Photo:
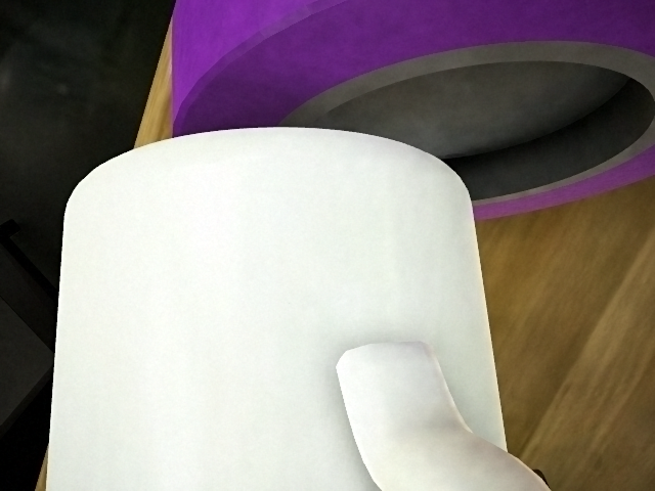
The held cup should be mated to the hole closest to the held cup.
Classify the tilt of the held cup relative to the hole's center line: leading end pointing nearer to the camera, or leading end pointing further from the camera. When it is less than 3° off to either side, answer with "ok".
ok
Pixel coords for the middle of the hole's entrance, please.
[462, 154]
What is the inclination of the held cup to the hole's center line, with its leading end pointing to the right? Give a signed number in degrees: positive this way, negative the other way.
+0.4
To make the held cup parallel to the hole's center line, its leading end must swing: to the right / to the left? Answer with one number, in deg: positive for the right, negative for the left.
-0.4
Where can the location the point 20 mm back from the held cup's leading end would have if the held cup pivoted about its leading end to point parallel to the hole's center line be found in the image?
[281, 302]
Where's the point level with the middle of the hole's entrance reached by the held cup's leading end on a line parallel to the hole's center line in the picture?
[274, 147]
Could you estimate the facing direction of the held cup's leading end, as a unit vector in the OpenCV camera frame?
[-0.06, -0.98, 0.21]
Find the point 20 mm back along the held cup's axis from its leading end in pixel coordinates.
[281, 302]
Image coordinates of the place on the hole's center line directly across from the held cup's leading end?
[468, 193]
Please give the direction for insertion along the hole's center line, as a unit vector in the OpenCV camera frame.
[-0.07, -0.97, 0.23]
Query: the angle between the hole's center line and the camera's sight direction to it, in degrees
69.0
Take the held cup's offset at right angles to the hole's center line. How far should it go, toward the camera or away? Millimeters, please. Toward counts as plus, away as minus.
-13.1 mm
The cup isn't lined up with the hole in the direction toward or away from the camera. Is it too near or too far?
Too near
